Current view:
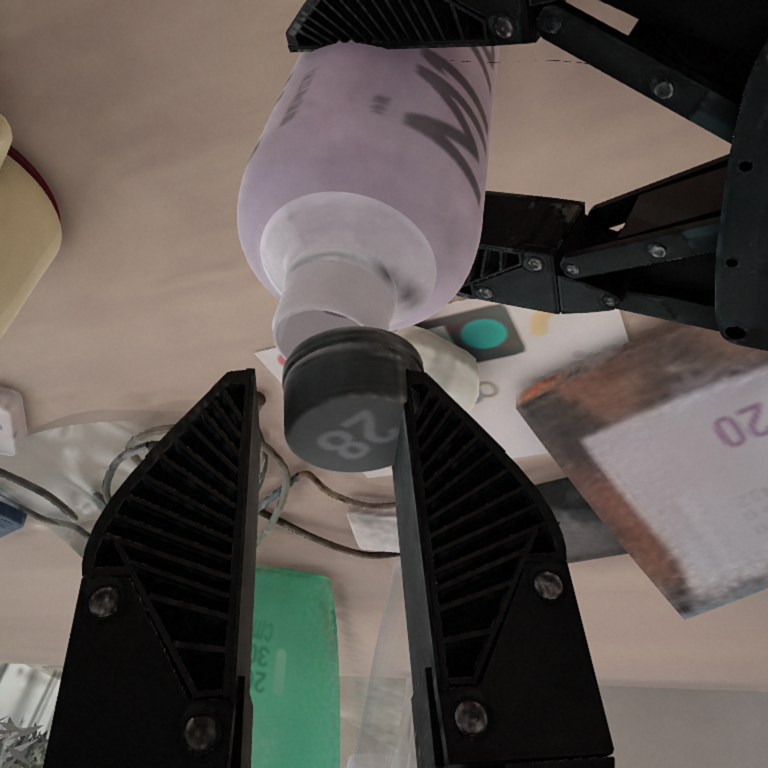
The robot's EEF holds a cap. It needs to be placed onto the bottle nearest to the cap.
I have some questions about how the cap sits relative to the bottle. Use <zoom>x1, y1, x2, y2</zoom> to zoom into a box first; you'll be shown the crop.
<zoom>250, 230, 550, 530</zoom>
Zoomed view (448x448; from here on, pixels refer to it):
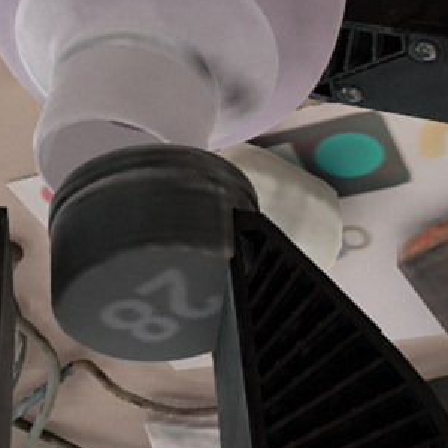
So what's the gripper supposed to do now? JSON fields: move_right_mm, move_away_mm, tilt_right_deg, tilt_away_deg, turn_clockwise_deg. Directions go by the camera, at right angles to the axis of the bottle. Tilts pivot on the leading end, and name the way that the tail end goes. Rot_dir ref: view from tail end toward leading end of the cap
{"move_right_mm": -7.1, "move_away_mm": -2.0, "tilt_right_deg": -13, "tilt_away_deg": 2, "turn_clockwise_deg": 0}
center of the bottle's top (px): (114, 172)
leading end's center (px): (154, 212)
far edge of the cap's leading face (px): (137, 273)
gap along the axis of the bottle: 3.9 mm
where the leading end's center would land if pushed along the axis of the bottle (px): (158, 193)
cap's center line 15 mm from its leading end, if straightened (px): (135, 295)
